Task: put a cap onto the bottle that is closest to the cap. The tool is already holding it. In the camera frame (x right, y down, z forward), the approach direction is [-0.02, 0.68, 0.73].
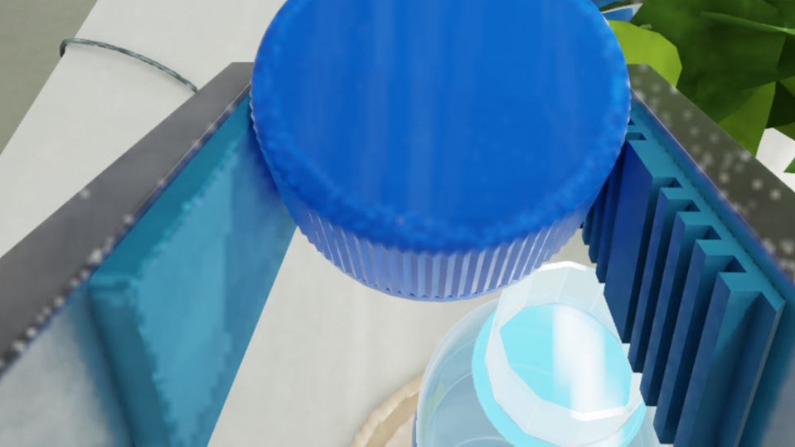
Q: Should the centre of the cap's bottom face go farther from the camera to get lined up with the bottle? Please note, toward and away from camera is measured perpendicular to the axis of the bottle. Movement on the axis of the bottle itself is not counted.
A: Yes
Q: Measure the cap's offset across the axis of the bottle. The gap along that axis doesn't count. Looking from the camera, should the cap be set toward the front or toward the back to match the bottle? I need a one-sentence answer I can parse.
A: It should be set toward the back.
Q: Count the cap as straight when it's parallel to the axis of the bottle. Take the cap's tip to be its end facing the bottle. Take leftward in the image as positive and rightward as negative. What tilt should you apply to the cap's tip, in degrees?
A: -4°
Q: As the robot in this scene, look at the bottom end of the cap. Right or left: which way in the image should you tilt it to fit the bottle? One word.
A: right
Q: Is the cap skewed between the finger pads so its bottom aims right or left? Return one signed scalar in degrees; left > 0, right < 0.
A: 1
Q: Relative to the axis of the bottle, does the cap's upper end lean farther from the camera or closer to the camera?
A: Closer
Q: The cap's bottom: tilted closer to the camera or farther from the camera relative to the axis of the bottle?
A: Farther
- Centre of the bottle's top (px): (575, 333)
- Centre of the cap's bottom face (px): (436, 155)
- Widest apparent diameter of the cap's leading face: 300 px
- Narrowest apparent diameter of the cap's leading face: 263 px
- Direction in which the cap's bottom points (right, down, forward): [-0.01, 0.49, 0.87]
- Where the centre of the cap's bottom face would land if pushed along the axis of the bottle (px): (428, 343)
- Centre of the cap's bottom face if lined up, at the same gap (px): (660, 144)
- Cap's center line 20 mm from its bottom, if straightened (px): (442, 34)
